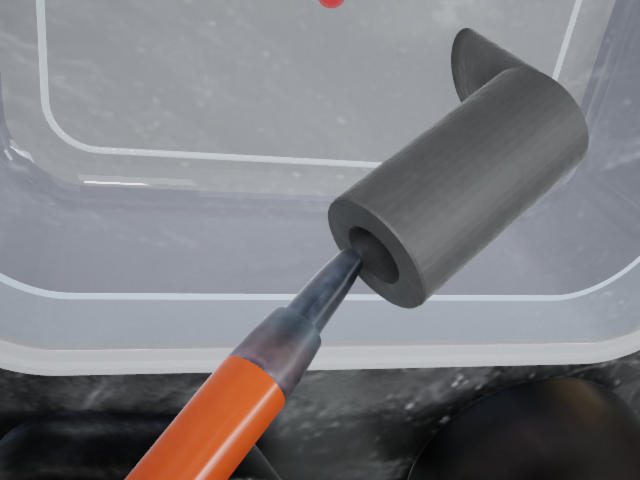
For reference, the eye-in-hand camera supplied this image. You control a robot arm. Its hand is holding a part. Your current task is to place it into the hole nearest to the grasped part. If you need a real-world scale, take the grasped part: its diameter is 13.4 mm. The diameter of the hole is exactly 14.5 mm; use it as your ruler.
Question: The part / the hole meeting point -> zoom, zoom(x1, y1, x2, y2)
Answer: zoom(110, 150, 410, 450)
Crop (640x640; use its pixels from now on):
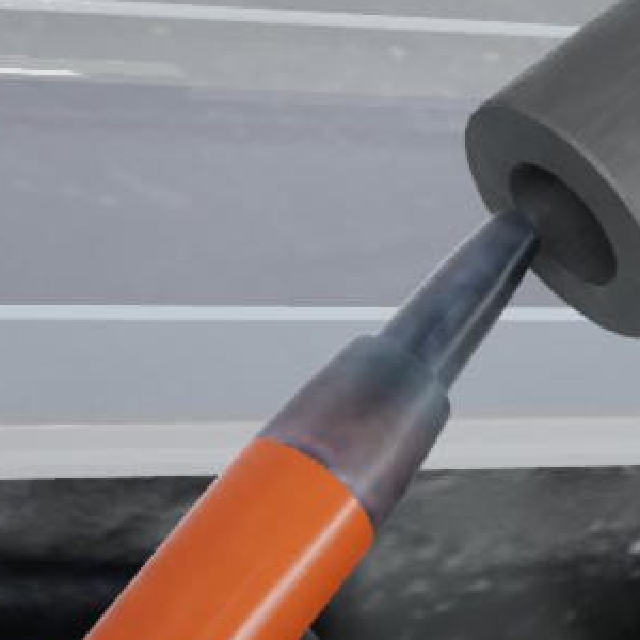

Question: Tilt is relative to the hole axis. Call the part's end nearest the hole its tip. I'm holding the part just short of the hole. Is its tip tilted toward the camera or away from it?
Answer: Away from the camera.

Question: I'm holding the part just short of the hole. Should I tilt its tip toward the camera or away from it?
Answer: Toward the camera.

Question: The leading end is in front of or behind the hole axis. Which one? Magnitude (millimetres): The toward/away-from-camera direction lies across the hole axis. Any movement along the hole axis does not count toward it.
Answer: behind, 2.1 mm

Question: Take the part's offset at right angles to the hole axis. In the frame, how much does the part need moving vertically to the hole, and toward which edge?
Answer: 2.6 mm, toward the bottom edge
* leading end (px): (527, 217)
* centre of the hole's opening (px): (561, 224)
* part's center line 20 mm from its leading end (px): (414, 359)
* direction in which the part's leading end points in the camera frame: [0.53, -0.63, 0.57]
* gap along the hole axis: 1.3 mm
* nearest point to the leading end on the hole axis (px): (552, 232)
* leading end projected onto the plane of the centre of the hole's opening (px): (537, 209)
